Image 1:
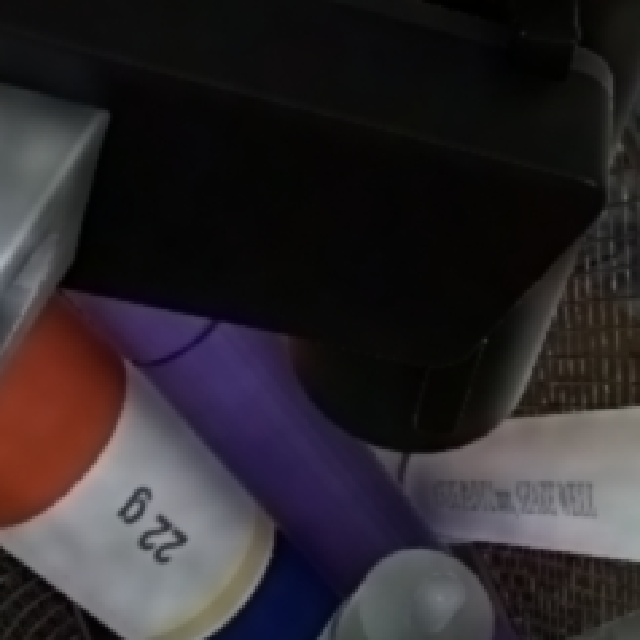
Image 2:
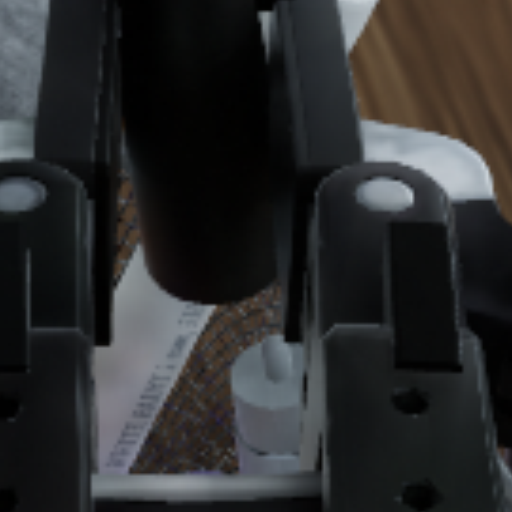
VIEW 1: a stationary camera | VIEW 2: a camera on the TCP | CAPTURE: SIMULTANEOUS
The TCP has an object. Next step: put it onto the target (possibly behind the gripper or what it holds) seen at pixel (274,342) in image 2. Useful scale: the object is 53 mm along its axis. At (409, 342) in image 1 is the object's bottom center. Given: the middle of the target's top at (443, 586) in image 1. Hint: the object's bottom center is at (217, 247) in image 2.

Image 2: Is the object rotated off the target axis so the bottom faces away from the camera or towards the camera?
Towards
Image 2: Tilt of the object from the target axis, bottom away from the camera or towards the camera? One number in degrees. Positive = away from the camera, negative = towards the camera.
-11
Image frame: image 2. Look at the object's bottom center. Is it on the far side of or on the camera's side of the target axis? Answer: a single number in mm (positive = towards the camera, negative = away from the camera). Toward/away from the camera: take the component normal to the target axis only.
1.8
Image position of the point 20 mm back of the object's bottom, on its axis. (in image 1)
(458, 165)
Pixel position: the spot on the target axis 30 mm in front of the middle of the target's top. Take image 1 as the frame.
(434, 436)
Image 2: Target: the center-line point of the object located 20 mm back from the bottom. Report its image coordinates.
(202, 137)
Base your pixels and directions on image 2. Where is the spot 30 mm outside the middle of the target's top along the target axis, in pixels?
(267, 241)
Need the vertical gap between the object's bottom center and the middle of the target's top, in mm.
32.9
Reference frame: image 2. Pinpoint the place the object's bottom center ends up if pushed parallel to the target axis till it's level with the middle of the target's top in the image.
(232, 358)
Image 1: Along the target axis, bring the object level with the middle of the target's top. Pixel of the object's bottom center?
(424, 527)
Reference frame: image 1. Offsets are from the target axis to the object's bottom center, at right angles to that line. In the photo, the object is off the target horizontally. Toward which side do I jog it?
The right side
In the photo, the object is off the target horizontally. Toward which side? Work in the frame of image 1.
The left side
